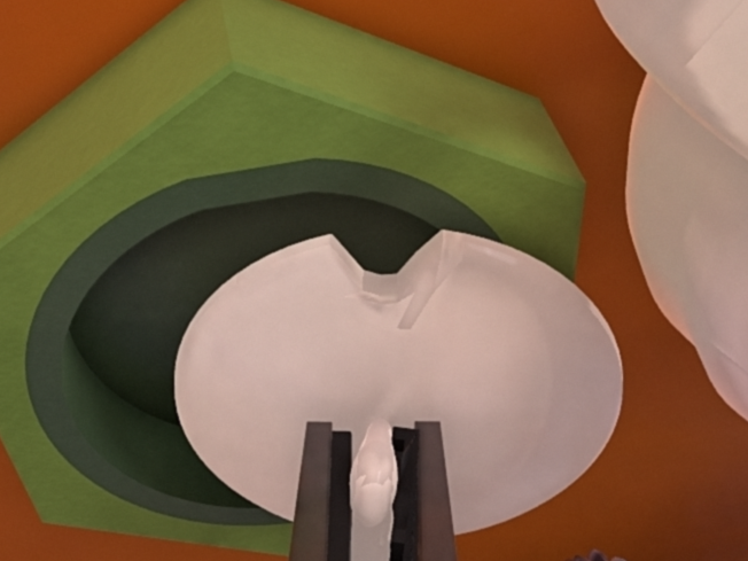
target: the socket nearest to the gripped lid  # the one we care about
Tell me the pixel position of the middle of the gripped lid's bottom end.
[395, 398]

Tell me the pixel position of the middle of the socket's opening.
[285, 373]

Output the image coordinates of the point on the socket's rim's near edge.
[235, 199]

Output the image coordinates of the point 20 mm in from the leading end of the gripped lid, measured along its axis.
[395, 491]

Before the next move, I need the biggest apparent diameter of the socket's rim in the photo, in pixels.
438 px

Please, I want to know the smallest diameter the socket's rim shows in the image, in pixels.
307 px

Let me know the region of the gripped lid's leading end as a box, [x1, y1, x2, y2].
[175, 225, 621, 525]

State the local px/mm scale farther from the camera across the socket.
4.0

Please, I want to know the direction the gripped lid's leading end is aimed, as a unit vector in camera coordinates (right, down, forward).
[0.04, -0.75, 0.66]

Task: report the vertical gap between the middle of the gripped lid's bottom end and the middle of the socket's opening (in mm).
9.2 mm

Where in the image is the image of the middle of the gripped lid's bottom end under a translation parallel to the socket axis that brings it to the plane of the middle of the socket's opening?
[385, 361]

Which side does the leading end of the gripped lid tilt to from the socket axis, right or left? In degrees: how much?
right, 11.6 degrees

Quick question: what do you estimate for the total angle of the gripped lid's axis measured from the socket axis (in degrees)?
11.7 degrees
